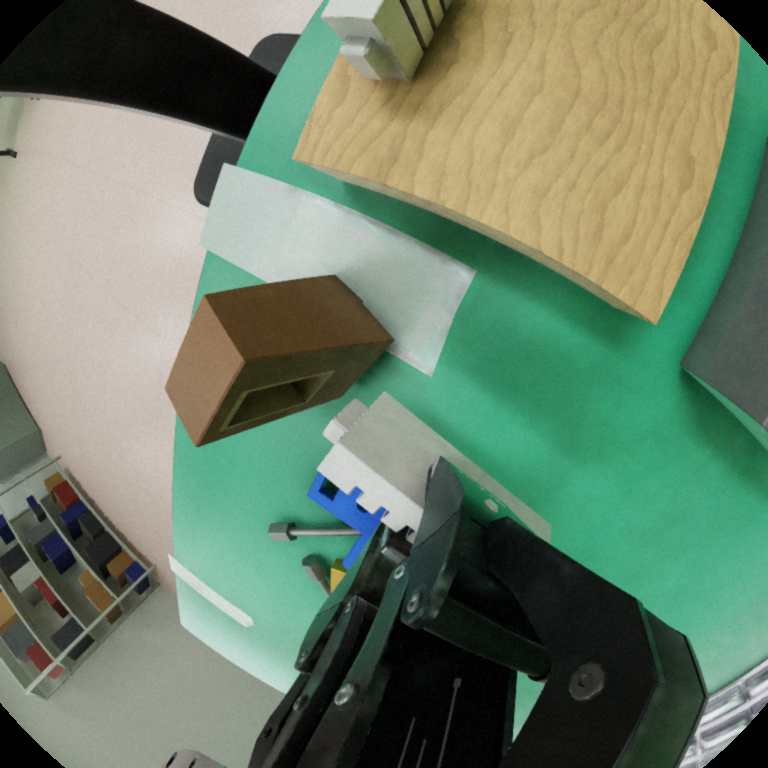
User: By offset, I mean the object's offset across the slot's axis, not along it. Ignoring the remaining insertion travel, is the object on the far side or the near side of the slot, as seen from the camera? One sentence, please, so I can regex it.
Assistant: It is on the far side.
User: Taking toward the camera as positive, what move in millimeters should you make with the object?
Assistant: 1.6 mm
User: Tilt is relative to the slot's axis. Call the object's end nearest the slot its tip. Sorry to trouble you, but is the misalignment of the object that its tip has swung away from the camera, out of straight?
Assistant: No
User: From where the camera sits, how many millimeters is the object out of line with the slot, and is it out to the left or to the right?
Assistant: 11.3 mm, to the right
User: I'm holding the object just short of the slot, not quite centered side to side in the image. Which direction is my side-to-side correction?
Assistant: Leftward.
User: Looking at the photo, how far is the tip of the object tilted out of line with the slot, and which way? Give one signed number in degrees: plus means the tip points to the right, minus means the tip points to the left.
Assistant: -12.7°
